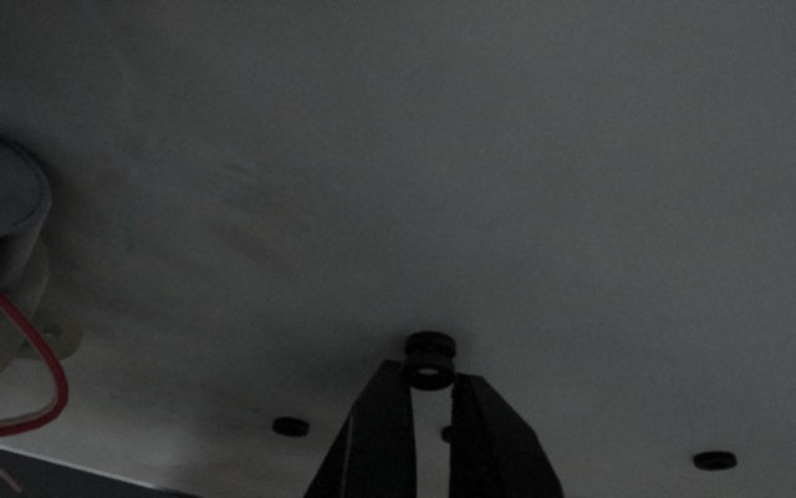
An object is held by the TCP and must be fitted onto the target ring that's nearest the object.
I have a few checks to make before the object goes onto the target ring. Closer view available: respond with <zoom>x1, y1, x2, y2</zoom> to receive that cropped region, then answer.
<zoom>350, 290, 480, 420</zoom>
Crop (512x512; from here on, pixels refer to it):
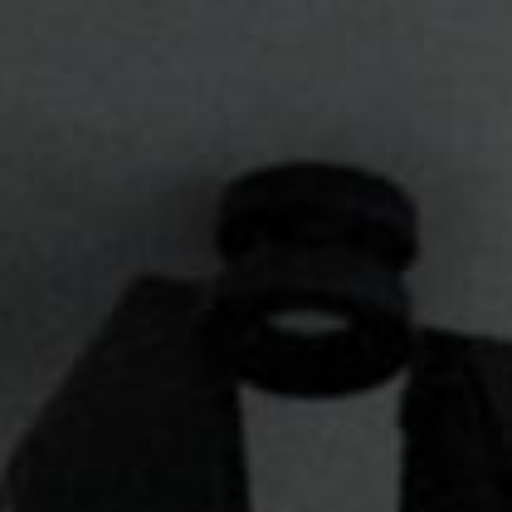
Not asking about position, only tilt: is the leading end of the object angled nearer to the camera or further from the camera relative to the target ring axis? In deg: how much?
7° further
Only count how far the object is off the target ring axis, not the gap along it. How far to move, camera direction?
1.6 mm away from the camera.
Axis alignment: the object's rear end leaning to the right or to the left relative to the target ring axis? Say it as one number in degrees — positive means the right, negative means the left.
1
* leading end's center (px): [309, 302]
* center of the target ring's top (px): [315, 250]
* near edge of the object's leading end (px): [311, 241]
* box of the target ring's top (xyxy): [213, 200, 419, 297]
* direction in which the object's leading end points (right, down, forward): [0.06, -0.71, 0.71]
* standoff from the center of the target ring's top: 3.3 mm
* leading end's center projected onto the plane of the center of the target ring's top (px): [311, 234]
